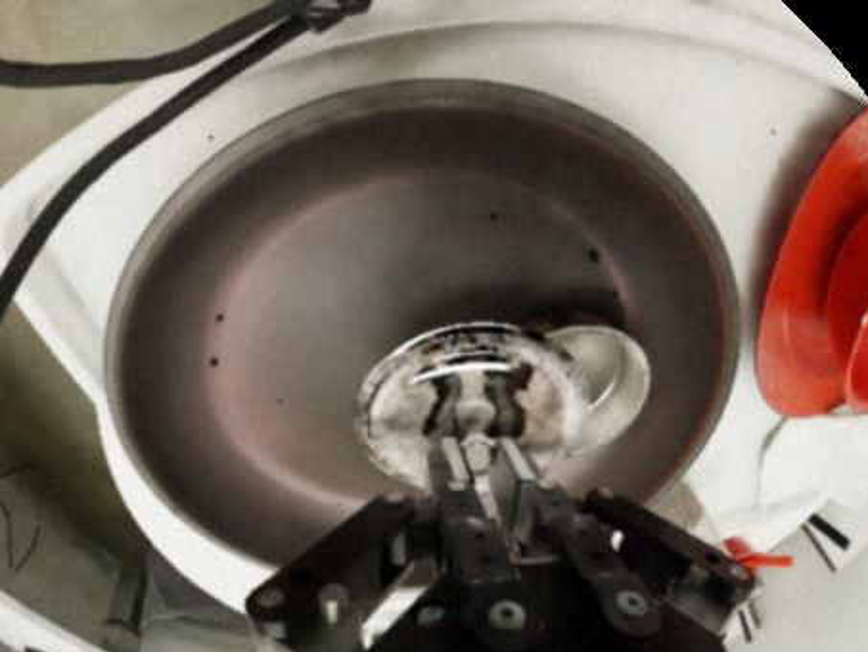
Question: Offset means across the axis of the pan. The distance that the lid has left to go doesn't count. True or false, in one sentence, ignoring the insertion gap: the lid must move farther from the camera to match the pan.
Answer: True, it must move farther from the camera.

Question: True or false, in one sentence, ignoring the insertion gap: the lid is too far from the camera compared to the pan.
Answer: False, it is not too far from the camera.

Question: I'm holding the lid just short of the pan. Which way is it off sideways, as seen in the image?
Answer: Right.

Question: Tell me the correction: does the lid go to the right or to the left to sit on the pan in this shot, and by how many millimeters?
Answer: To the left, 16 millimeters

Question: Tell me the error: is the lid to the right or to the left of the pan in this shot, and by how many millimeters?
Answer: To the right, 16 millimeters

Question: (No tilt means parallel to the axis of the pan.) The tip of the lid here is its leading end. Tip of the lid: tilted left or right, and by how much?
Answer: Right by 4.4°

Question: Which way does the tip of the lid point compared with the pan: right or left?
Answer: Right
